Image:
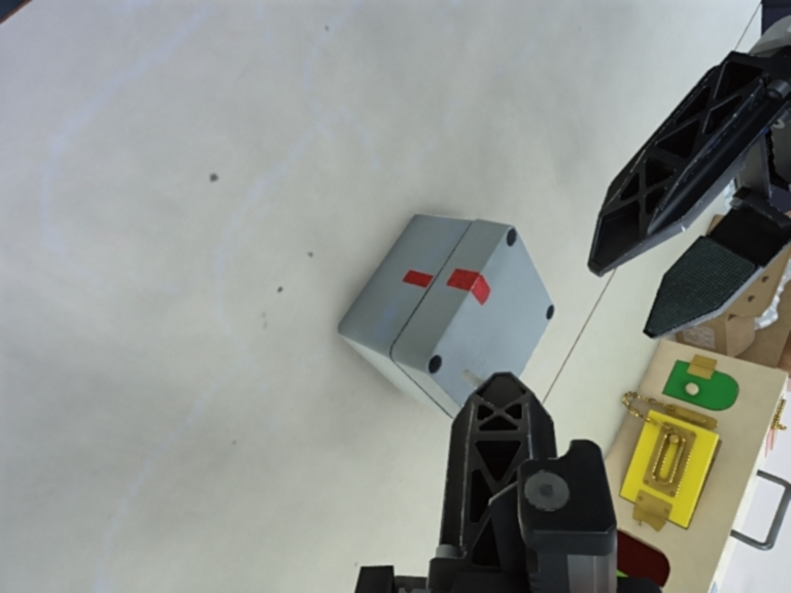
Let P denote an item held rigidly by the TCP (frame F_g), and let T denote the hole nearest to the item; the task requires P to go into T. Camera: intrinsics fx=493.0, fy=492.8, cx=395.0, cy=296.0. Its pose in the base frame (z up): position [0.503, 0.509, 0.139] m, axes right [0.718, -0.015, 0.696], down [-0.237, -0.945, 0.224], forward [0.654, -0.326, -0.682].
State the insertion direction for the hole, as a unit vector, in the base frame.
[0.00, 0.00, -1.00]

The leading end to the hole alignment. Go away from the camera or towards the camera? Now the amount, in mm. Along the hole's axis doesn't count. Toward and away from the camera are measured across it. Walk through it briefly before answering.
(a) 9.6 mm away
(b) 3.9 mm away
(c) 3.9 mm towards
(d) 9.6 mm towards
Leading end at x=464, y=373, hole at x=435, y=364
Gap along the axis ≈ 20.5 mm
Pushed straight in, it lands at x=423, y=356
Its miss has a component of 14.4 px towards the camera
Scale that way ≈ 1.5 px/mm
Offset = 14.4 / 1.5 = 9.6 mm
Answer: a

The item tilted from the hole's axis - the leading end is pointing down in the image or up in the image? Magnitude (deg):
8 deg up

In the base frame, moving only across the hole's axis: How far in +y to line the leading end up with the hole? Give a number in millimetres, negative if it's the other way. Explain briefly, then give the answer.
Move down in the image ≈ 0.9 mm, along [-0.56, -0.83, 0.00]
Move away from the camera ≈ 9.6 mm, along [0.83, -0.56, 0.00]
y: 0.9 × -0.83 + 9.6 × -0.56 = -6.1 mm
Answer: -6.1

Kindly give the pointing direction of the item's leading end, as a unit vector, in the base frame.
[0.20, 0.04, -0.98]

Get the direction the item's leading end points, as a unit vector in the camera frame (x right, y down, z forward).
[-0.54, -0.31, 0.78]
